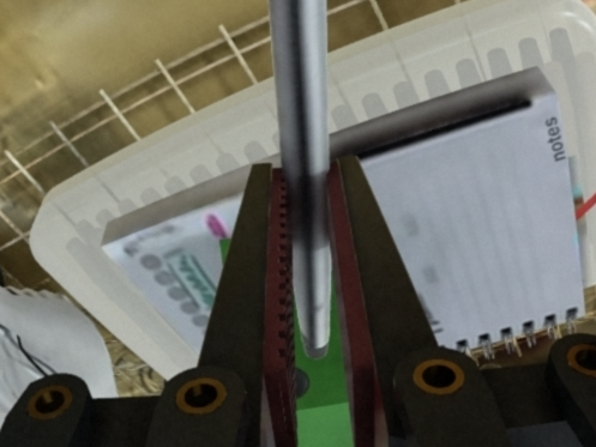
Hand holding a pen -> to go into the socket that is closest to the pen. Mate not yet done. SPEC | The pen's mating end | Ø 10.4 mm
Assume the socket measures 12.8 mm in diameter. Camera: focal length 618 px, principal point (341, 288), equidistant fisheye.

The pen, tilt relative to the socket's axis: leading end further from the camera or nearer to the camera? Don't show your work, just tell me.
Further
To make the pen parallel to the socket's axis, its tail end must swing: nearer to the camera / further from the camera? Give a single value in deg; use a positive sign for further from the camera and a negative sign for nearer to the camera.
4
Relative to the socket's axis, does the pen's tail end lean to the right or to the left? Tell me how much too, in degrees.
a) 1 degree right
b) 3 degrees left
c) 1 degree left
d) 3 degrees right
b
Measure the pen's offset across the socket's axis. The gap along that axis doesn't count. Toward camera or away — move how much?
3.9 mm away from the camera.
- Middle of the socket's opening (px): (288, 382)
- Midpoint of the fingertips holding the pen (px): (308, 209)
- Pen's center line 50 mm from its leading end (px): (309, 241)
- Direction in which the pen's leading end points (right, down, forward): [0.00, 0.63, 0.78]
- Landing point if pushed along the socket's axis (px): (314, 392)
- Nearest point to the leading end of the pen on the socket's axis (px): (287, 340)
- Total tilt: 5 degrees
